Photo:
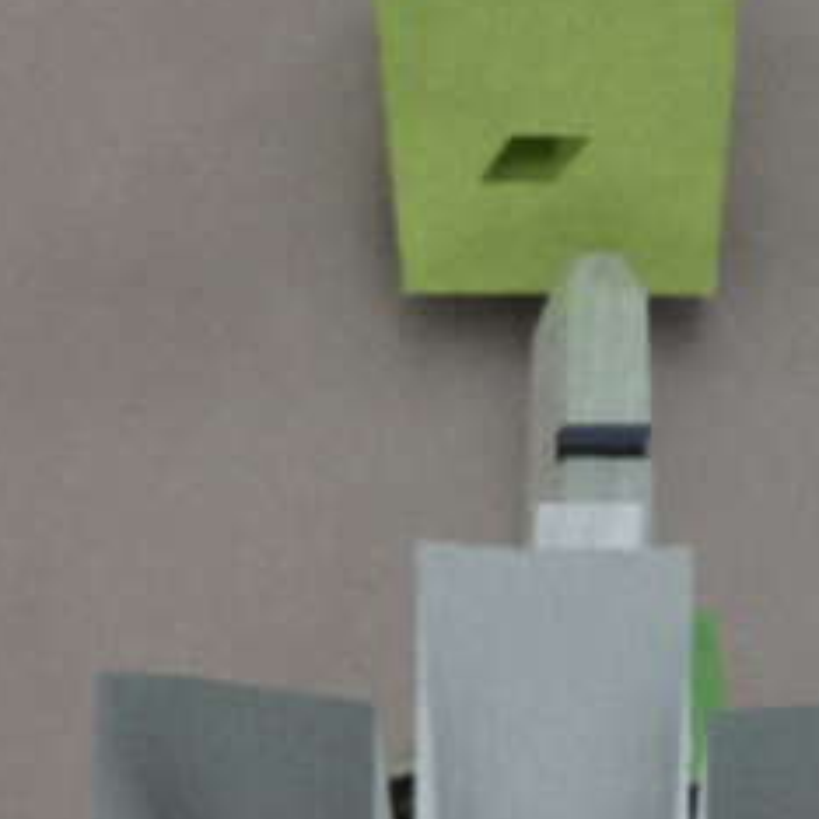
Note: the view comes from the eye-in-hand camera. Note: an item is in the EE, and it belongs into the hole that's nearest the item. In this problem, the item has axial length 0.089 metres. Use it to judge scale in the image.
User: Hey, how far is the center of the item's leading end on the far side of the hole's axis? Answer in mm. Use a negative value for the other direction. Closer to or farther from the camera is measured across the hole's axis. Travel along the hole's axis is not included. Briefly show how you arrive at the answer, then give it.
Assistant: Leading end at (589, 262), hole at (533, 159)
Gap along the axis ≈ 11.4 mm
Pushed straight in, it lands at (590, 208)
Its miss has a component of 46.9 px farther from the camera
Scale that way ≈ 5.28 px/mm
Offset = 46.9 / 5.28 = 8.9 mm
Answer: 8.9

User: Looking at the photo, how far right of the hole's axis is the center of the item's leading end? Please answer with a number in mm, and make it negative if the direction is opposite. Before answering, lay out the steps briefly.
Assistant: Leading end at (589, 262), hole at (533, 159)
Gap along the axis ≈ 11.4 mm
Pushed straight in, it lands at (590, 208)
Its miss has a component of 58.5 px right
Scale that way ≈ 7.09 px/mm
Offset = 58.5 / 7.09 = 8.3 mm
Answer: 8.3

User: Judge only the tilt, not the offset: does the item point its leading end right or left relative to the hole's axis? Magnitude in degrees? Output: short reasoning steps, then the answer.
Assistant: Leading end at (589, 262)
50 mm back along its center line: (587, 517)
If it were straight, that would be at (585, 550)
The difference has a component of 0.6 px right
At about 8.38 px/mm, that's 0.6 / 8.38 = 0.1 mm
Its tail end leans asin(0.1 / 50) = 0° that way
Answer: 0°

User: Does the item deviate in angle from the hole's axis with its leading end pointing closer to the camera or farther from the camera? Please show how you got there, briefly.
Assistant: Leading end at (589, 262)
50 mm back along its center line: (587, 517)
If it were straight, that would be at (585, 550)
The difference has a component of 31.3 px closer to the camera
At about 5.1 px/mm, that's 31.3 / 5.1 = 6.1 mm
Its tail end leans asin(6.1 / 50) = 7° that way, so its leading end points farther from the camera
Answer: farther

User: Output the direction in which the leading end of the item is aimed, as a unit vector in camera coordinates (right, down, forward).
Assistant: [0.03, -0.75, 0.66]

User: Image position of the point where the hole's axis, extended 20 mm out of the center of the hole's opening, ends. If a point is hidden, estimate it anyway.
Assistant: (528, 257)

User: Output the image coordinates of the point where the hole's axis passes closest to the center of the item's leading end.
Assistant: (530, 213)
